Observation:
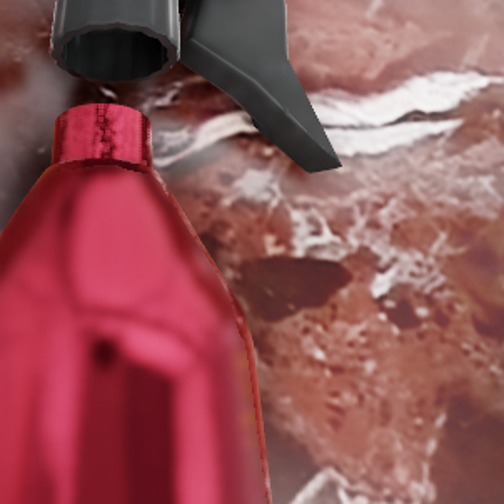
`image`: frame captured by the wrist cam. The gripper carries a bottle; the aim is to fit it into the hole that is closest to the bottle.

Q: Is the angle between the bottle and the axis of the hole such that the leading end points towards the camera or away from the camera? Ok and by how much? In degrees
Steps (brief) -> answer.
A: If it were straight, the bottle would be seen about 72° from end-on
It's seen about 63° from end-on
Its back end leans 72 - 63 = 9° towards the camera, so its leading end points away from the camera
So: 9° away

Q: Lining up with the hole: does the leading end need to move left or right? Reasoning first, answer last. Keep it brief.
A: Leading end at [102, 128], hole at [114, 58]
Gap along the axis ≈ 14.0 mm
Pushed straight in, it lands at [105, 69]
Its miss has a component of 8.5 px left
Scale that way ≈ 4.55 px/mm
Offset = 8.5 / 4.55 = 1.9 mm
So: right

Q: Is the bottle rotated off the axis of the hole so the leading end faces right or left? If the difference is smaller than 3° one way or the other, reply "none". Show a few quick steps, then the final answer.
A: Leading end at [102, 128]
50 mm back along its center line: [95, 396]
If it were straight, that would be at [91, 385]
The difference has a component of 5.1 px right
At about 5.71 px/mm, that's 5.1 / 5.71 = 0.9 mm
Its back end leans asin(0.9 / 50) = 1° that way, so its leading end points left
So: none

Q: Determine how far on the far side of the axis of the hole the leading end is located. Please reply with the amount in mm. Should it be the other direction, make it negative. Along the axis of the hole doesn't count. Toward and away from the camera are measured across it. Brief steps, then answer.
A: Leading end at [102, 128], hole at [114, 58]
Gap along the axis ≈ 14.0 mm
Pushed straight in, it lands at [105, 69]
Its miss has a component of 11.7 px away from the camera
Scale that way ≈ 2.12 px/mm
Offset = 11.7 / 2.12 = 5.5 mm
So: 5.5
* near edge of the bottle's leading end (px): [103, 103]
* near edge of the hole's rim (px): [116, 28]
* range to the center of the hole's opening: 8.8 cm
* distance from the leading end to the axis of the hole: 5.8 mm
